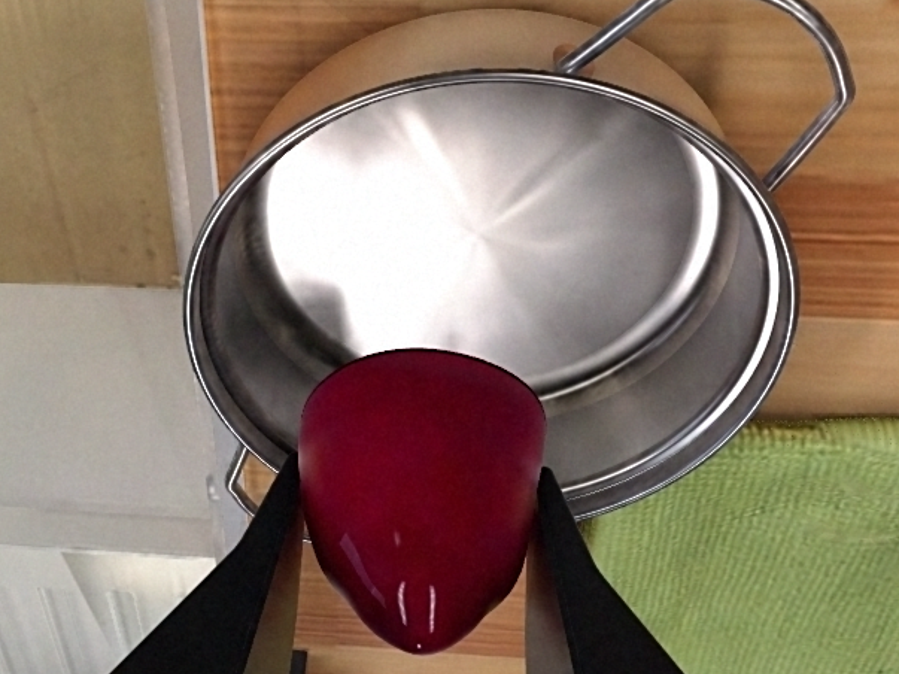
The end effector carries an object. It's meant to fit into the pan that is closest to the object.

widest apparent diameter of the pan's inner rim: 595 px
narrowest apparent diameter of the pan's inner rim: 442 px
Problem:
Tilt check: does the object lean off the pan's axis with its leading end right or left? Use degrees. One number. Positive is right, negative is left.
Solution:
+0.6
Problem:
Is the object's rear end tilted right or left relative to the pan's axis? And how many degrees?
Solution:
left, 0.6 deg
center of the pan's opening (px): (476, 345)
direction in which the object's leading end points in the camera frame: [0.13, -0.74, 0.66]
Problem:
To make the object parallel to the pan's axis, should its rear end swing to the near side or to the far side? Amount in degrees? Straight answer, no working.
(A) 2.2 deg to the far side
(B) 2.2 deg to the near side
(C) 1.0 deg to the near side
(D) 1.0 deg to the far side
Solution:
B
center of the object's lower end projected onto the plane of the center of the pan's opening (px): (422, 420)
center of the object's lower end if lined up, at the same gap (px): (476, 354)
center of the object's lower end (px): (422, 430)
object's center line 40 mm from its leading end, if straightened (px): (415, 620)
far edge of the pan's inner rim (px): (469, 530)
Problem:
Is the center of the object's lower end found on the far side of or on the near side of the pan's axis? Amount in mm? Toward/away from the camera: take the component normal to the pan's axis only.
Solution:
far side, 18 mm
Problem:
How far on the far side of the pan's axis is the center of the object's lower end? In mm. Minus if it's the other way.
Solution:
+18
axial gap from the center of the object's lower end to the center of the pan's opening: 2 mm
